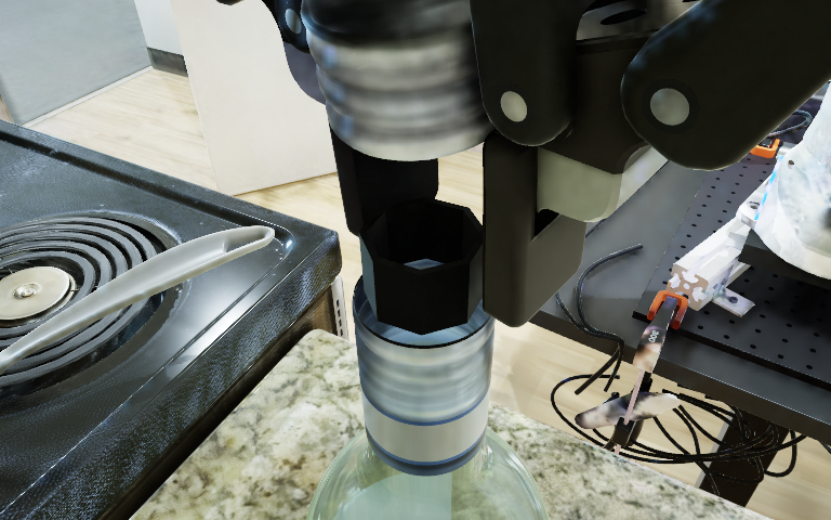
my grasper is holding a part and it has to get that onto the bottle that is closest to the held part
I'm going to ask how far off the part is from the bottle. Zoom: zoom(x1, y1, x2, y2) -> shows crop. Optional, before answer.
zoom(100, 0, 600, 500)
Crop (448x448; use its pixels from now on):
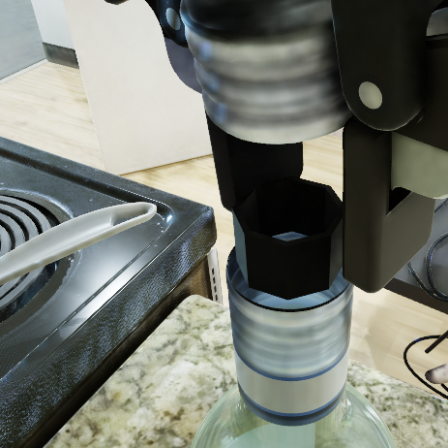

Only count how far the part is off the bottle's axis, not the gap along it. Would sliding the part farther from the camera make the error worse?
No

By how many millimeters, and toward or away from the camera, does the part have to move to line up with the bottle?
5.3 mm away from the camera.

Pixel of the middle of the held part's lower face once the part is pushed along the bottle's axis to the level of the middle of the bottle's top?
(291, 224)

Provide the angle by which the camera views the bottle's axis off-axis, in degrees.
53°

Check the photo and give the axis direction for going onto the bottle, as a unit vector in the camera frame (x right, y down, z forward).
[0.02, 0.78, 0.63]

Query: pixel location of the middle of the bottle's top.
(289, 208)

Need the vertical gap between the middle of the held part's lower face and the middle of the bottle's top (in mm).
28.7 mm

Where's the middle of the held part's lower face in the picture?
(290, 92)

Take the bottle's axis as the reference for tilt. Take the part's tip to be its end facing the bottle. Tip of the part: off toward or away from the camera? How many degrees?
Away, 7°

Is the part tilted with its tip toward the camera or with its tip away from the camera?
It's tilted 7° with its tip away from the camera.

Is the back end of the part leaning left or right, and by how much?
Left, 6°

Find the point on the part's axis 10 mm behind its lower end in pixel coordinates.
(282, 37)
